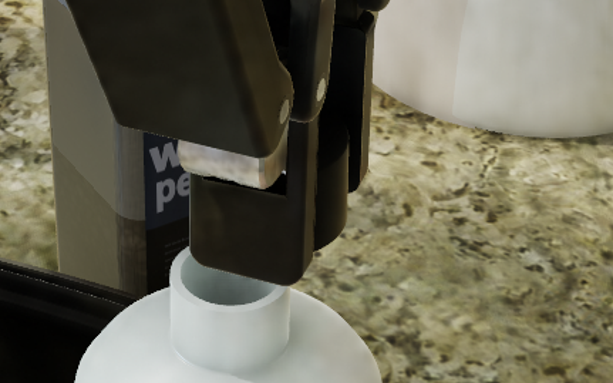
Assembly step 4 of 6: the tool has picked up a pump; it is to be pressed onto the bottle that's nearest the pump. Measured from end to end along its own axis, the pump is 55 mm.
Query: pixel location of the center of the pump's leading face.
(274, 216)
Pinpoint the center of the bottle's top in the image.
(230, 272)
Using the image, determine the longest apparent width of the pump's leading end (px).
145
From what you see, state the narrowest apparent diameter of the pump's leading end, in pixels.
86
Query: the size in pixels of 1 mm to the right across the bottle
5.0
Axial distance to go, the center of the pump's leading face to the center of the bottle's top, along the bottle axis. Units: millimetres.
19.1 mm
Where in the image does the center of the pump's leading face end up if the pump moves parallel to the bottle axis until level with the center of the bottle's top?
(273, 293)
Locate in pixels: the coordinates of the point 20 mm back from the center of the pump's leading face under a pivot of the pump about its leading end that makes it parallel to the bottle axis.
(276, 130)
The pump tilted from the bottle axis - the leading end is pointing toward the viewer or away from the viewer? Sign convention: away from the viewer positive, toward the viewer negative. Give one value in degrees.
-1
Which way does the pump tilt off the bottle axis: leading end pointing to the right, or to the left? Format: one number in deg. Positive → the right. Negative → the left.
1
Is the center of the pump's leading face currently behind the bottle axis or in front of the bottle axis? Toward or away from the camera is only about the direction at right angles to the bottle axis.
in front
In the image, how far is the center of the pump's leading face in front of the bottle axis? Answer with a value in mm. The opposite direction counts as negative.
6.5
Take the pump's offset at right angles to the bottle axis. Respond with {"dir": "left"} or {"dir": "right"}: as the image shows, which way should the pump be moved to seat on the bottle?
{"dir": "left"}
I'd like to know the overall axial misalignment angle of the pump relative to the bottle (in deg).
1
